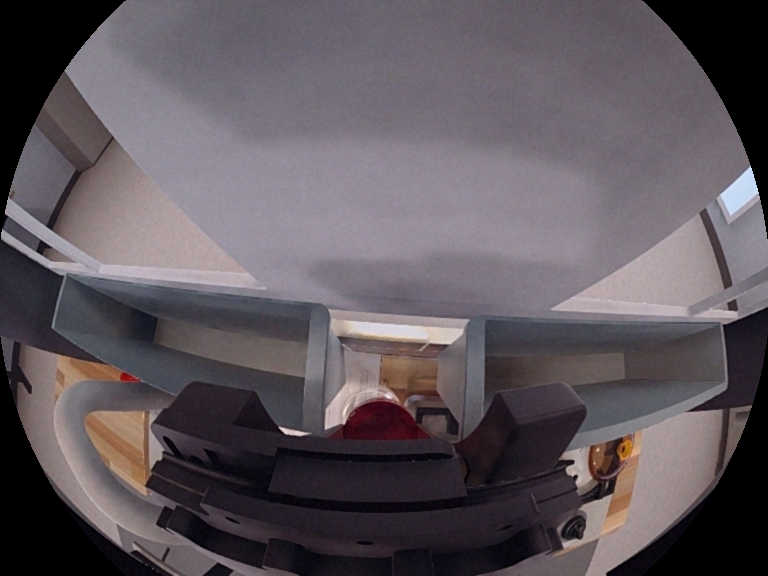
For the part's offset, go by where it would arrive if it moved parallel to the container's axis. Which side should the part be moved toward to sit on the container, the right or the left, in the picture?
left
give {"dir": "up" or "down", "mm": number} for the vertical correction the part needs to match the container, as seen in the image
{"dir": "up", "mm": 6.4}
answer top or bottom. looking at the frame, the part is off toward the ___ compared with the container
bottom
